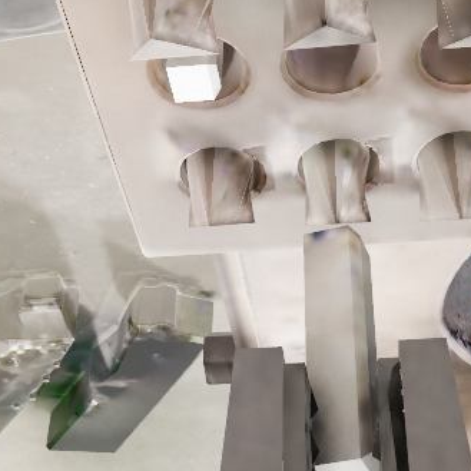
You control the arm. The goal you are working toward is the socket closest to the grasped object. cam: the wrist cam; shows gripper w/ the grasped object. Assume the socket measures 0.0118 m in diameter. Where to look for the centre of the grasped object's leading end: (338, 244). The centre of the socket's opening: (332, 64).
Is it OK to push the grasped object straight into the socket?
Yes. It's lined up and straight, so push it straight in.
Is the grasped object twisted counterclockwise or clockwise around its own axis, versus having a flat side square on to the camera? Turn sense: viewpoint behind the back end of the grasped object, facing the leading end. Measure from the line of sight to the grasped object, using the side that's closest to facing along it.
Counterclockwise
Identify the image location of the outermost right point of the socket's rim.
(380, 62)
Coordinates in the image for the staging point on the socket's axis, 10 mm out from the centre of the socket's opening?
(335, 123)
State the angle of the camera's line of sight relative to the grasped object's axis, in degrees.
53
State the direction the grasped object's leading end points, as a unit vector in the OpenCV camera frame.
[-0.02, -0.80, 0.59]
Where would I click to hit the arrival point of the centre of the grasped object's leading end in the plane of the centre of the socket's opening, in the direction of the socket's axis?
(329, 64)
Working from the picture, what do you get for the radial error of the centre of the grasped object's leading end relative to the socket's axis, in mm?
0.3
